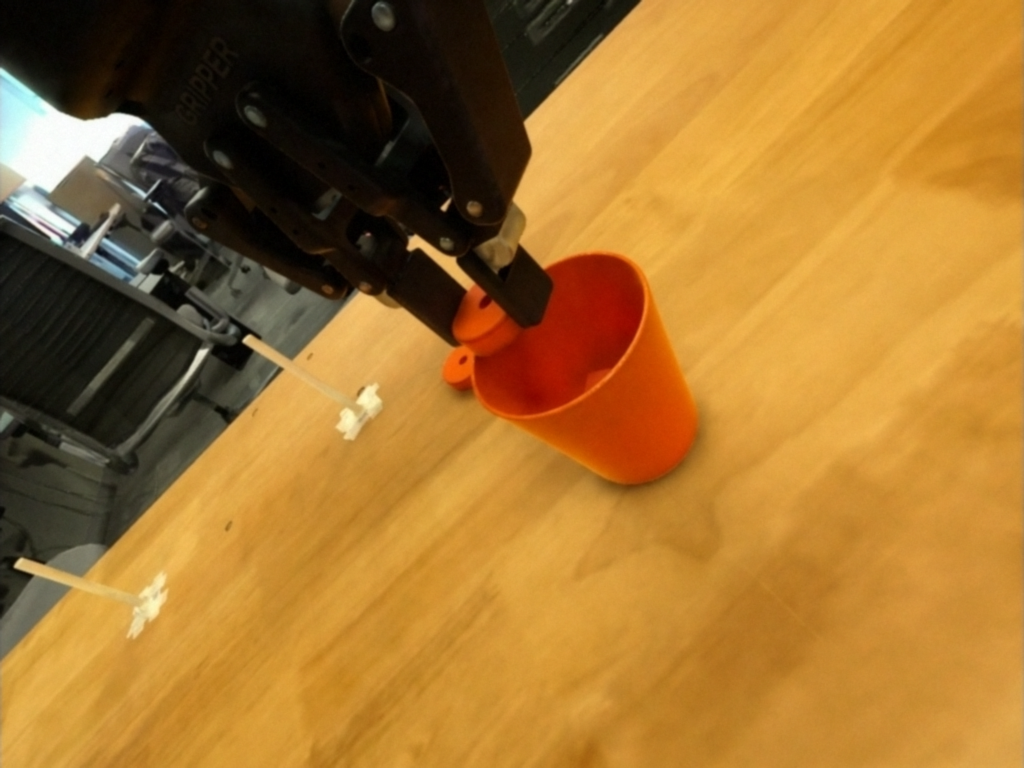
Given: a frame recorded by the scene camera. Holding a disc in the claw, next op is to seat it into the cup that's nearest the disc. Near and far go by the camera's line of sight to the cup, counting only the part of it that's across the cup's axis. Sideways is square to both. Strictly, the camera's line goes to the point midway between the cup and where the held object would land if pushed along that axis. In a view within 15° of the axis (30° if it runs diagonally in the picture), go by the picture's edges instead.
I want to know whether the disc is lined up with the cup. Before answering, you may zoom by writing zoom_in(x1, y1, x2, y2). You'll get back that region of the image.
zoom_in(300, 130, 670, 500)
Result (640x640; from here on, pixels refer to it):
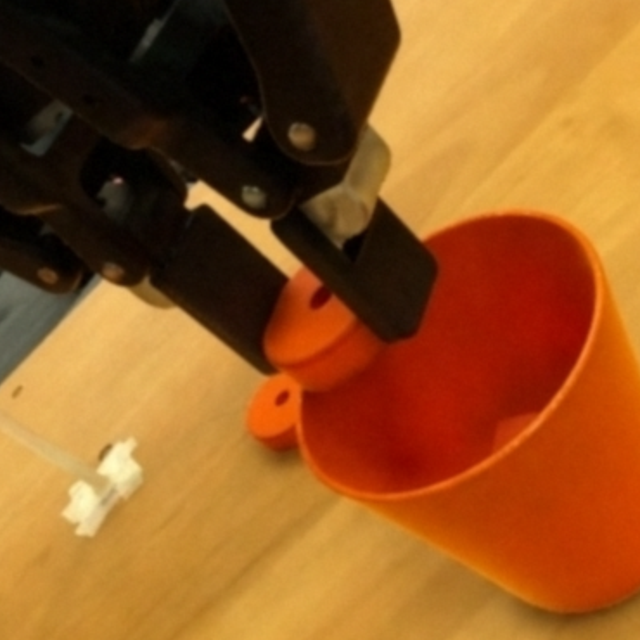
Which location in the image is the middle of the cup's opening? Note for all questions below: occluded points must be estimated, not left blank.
[435, 345]
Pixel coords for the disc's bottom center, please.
[352, 323]
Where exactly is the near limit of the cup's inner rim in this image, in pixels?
[520, 432]
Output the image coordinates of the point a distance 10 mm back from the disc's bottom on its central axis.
[322, 296]
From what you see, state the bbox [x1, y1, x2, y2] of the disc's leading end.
[293, 256, 417, 392]
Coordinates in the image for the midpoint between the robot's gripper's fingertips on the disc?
[353, 329]
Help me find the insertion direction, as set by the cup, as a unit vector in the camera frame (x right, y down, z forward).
[0.57, 0.53, 0.64]
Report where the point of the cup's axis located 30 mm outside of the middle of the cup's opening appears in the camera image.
[357, 256]
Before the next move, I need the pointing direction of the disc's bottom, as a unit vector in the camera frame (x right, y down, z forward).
[0.64, 0.51, 0.58]
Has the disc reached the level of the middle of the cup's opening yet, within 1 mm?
No
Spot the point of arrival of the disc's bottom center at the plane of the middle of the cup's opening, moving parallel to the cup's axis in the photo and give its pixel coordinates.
[381, 354]
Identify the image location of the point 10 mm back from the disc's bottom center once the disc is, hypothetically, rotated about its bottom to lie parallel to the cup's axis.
[325, 295]
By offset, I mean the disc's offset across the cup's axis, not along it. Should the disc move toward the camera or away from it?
toward
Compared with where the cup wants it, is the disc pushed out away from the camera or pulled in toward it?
Pushed out
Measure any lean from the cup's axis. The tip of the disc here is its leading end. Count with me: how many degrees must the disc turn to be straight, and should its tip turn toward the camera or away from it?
4 degrees, away from the camera.
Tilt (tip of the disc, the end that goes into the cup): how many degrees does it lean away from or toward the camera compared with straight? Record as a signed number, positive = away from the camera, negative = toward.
-4°
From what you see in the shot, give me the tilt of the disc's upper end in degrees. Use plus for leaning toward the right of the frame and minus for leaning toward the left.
-4°
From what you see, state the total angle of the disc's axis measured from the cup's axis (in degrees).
6
